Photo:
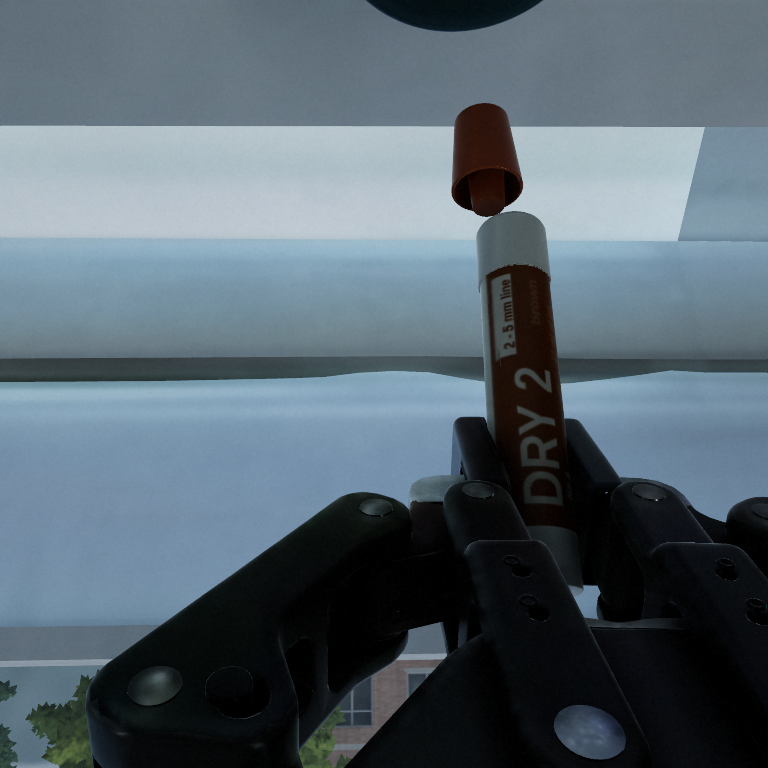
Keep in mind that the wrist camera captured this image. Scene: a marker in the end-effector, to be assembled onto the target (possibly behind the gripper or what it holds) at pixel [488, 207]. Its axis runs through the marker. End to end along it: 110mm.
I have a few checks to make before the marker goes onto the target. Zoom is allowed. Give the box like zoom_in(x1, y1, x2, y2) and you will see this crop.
zoom_in(390, 160, 570, 340)
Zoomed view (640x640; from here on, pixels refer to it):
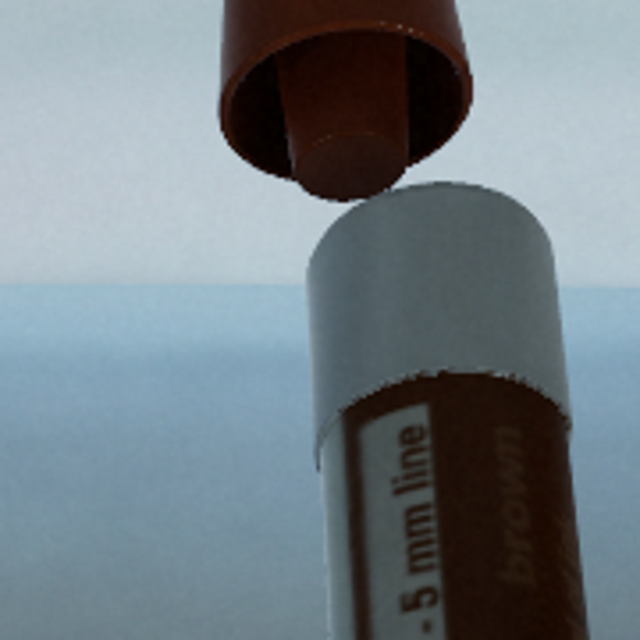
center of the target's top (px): (351, 169)
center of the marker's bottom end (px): (427, 260)
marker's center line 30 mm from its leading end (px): (458, 610)
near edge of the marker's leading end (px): (421, 176)
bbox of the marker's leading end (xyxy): [304, 175, 552, 338]
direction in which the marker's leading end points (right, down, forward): [0.02, -0.88, 0.48]
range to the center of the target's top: 19.4 cm
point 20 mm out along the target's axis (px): (372, 405)
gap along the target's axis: 8 mm
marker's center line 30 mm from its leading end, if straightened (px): (466, 631)
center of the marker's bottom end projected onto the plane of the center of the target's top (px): (418, 174)
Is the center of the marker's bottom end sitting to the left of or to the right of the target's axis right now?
right
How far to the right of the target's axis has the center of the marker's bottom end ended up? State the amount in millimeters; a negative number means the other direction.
+5
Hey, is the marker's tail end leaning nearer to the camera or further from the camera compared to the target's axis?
nearer
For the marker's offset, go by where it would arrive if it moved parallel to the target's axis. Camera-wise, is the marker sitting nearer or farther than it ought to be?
farther
